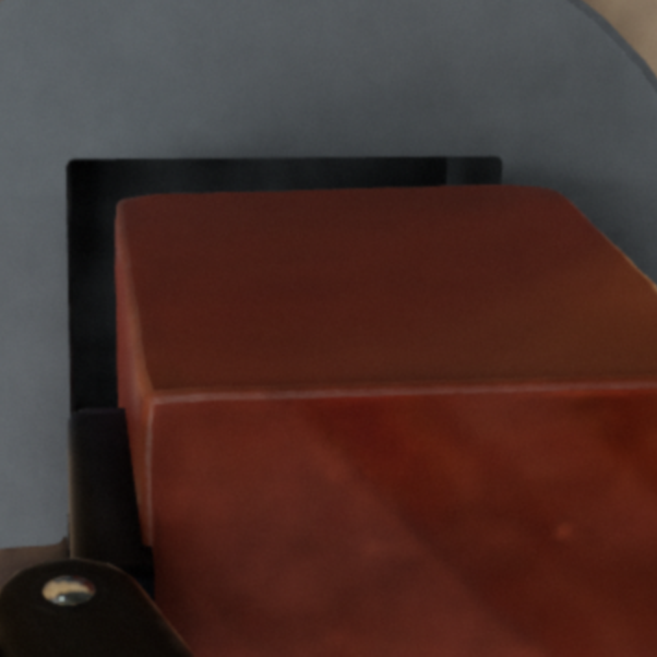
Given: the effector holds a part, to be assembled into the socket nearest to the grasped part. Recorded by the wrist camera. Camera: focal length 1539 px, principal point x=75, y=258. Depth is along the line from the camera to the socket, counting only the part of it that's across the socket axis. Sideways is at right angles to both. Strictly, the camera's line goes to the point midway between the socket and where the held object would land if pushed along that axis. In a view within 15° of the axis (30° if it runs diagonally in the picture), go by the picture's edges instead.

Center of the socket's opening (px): x=280, y=366
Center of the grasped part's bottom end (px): x=327, y=386
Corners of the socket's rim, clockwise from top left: x=66, y=159, x=504, y=154, x=482, y=560, x=72, y=563
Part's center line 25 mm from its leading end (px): x=368, y=494
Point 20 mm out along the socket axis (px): x=302, y=424
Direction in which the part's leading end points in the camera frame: [-0.01, -0.36, 0.93]
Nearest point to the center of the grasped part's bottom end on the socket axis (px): x=285, y=378
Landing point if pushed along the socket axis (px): x=322, y=374
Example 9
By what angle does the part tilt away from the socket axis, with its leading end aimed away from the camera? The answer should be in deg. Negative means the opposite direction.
-7
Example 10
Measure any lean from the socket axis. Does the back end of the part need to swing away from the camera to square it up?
No
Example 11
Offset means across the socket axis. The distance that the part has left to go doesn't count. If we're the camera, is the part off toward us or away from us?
away from us
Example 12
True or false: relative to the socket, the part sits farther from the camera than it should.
True
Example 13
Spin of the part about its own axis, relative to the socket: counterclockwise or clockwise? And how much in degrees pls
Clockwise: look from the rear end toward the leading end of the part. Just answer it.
1° counterclockwise
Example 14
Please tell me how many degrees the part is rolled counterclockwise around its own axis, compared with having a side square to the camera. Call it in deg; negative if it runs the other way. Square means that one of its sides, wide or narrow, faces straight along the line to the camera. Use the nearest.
-20
